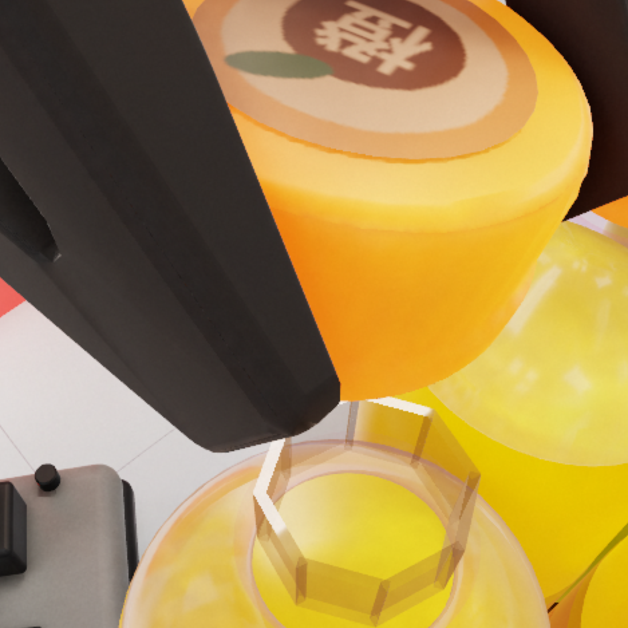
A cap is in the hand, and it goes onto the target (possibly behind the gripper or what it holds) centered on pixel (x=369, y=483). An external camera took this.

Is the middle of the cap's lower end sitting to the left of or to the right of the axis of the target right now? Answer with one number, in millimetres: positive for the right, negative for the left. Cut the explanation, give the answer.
-7.2

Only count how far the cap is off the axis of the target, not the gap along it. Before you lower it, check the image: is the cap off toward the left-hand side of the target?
Yes

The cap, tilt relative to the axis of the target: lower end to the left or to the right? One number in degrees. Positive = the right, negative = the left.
-7

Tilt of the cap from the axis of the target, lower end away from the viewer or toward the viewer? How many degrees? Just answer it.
5 deg away

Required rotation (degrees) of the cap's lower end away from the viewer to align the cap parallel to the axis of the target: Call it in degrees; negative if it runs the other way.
-5

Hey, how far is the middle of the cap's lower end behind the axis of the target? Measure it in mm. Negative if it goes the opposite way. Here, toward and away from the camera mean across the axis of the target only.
2.6

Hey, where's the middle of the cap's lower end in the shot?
(323, 219)

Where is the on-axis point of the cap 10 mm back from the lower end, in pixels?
(348, 120)

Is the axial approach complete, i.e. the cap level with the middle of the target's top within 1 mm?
no

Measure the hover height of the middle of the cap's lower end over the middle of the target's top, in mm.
35.8

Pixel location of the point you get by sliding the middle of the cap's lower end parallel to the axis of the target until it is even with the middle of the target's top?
(308, 455)

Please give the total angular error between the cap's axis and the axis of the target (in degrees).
8
